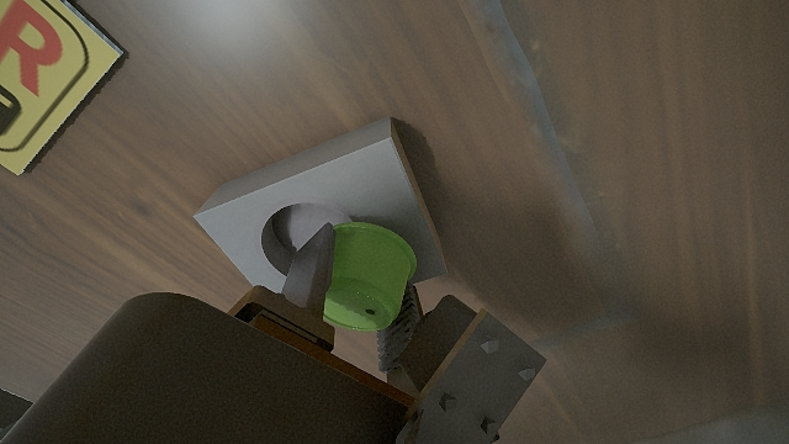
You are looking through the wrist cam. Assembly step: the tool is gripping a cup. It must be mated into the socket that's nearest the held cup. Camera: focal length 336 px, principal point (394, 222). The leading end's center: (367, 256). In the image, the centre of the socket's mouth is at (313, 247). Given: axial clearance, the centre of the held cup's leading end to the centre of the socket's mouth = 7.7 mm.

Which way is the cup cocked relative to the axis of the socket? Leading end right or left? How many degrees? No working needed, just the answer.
8.2° right

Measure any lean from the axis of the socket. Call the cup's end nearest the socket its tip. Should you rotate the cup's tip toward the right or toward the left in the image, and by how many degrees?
Toward the left, 8.2°

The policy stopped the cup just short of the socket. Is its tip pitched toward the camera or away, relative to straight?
Its tip is pitched toward the camera.

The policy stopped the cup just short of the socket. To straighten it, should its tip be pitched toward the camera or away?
Its tip should be pitched away from the camera.
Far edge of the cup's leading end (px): (361, 282)
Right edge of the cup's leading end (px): (414, 269)
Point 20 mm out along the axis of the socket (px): (306, 272)
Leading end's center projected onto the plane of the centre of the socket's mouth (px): (367, 246)
